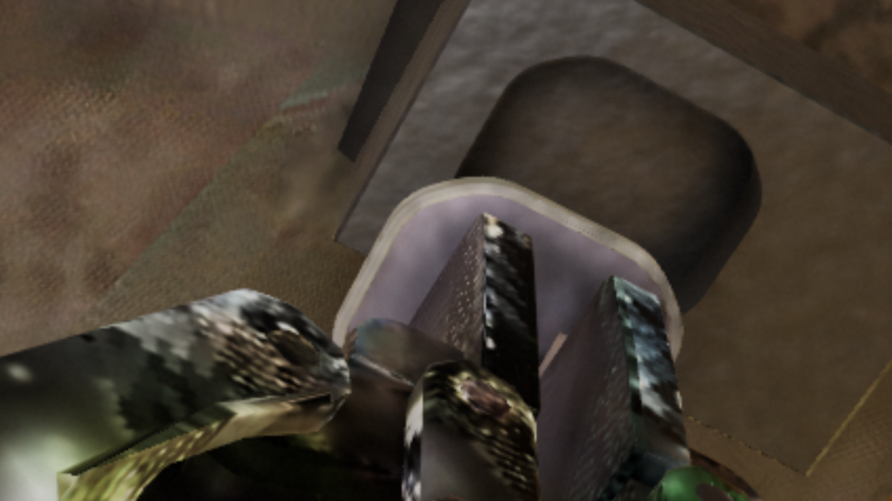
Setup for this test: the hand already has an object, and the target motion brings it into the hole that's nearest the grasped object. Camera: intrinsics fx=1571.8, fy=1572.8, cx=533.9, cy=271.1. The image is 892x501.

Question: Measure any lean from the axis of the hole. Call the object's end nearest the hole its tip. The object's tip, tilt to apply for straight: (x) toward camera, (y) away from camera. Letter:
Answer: x
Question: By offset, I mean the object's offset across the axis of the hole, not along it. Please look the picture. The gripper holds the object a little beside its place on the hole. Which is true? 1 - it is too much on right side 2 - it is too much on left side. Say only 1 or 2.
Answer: 2
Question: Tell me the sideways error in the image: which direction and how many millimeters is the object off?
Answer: Left, 14.1 mm
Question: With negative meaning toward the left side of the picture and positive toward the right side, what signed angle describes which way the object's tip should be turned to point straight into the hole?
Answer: +6°
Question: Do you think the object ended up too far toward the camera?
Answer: No
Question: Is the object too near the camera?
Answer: No
